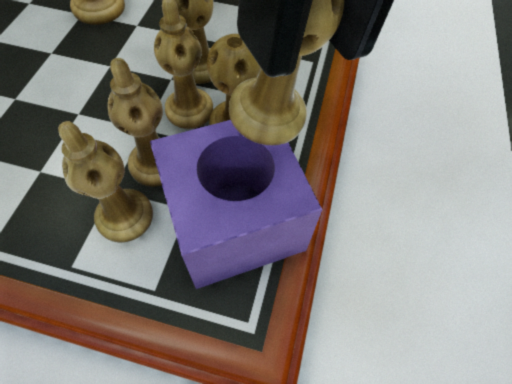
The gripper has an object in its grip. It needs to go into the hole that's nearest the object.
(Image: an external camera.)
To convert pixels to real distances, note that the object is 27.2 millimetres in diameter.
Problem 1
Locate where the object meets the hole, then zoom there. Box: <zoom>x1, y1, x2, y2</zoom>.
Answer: <zoom>110, 30, 330, 250</zoom>
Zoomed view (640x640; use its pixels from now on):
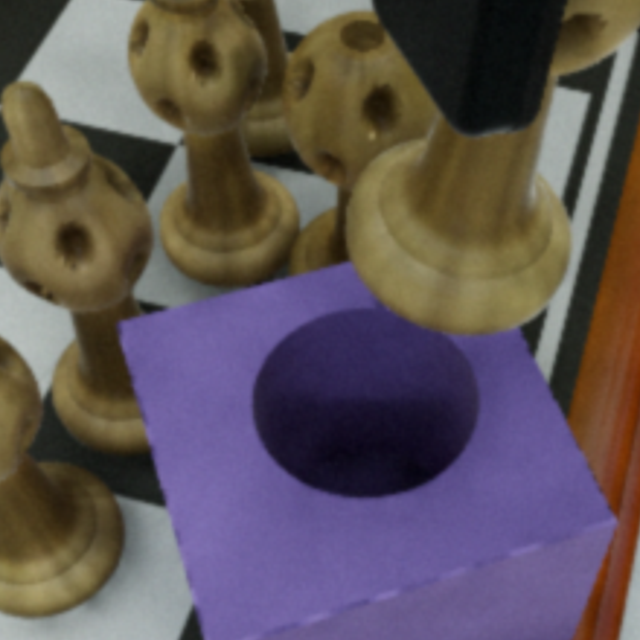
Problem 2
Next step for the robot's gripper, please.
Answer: Swing the object's upper end 9° to the left, pivoting on its leading end. Move the object 10.9 mm to the left and 9.0 mm toward the viewer. Then slide it straight in.
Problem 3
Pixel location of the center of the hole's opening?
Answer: (366, 398)
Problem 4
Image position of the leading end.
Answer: (454, 250)
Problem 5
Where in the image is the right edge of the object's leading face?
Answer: (561, 263)
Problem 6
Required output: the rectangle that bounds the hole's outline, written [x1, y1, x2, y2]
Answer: [252, 308, 478, 497]
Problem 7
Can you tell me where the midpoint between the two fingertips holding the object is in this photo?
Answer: (557, 42)
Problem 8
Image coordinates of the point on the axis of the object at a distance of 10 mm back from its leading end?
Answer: (471, 192)
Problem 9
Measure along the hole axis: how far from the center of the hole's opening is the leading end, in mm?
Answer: 19.4 mm
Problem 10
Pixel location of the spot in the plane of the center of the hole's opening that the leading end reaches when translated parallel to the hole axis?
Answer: (447, 345)
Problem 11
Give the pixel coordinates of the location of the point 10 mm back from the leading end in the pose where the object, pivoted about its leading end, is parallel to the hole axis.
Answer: (458, 190)
